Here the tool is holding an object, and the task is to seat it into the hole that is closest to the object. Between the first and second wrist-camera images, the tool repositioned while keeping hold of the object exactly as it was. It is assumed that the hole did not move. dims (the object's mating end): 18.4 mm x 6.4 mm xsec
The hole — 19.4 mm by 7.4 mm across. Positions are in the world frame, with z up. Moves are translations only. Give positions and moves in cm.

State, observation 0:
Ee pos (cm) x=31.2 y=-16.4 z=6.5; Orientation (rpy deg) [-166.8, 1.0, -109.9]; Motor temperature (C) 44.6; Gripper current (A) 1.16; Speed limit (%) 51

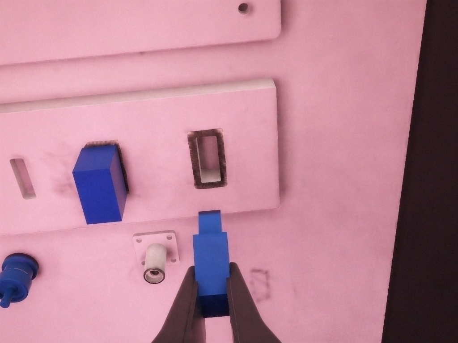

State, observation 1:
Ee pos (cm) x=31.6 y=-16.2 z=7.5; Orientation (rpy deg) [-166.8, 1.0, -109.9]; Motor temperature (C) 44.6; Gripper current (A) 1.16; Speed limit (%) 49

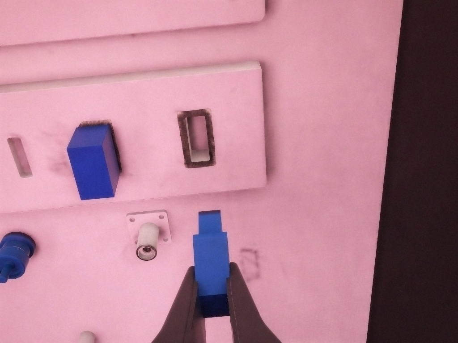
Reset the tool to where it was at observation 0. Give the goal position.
x=31.2 y=-16.4 z=6.5
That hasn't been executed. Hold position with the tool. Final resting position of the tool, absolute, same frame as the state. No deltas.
x=31.6 y=-16.2 z=7.5
